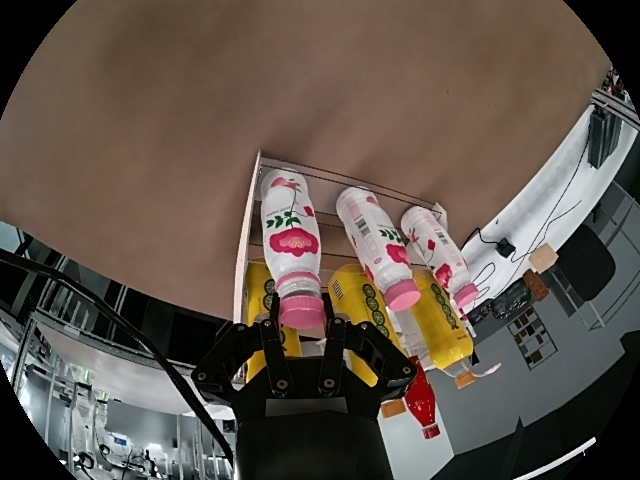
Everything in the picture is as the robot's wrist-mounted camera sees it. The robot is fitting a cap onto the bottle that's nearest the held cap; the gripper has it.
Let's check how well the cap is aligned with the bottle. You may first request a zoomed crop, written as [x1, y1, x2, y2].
[240, 240, 340, 340]
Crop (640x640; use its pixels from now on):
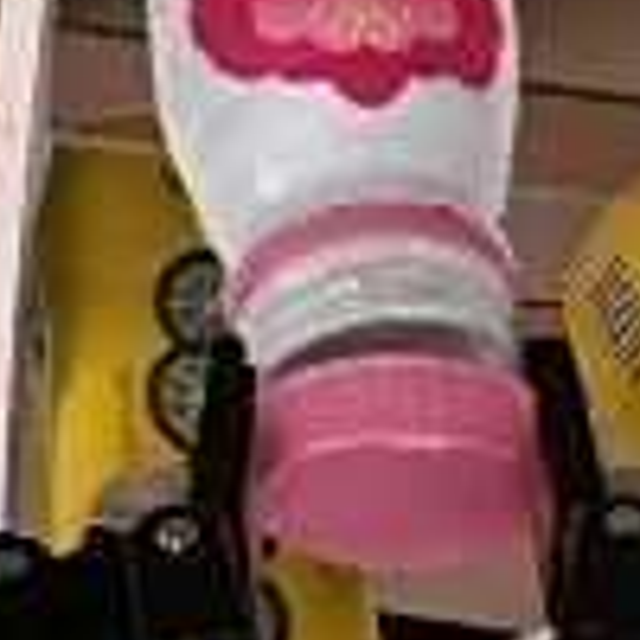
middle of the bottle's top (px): (384, 386)
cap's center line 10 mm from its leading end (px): (398, 498)
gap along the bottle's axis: 5.2 mm
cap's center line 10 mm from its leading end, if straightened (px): (407, 497)
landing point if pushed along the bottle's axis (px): (390, 401)
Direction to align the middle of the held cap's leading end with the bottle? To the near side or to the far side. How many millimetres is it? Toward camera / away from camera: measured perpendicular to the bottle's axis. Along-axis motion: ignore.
near side, 3.9 mm
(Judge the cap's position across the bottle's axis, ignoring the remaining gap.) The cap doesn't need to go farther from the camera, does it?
No, it doesn't.
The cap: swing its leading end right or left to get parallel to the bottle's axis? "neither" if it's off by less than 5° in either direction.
left
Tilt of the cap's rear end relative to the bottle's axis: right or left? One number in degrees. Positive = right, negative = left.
-7
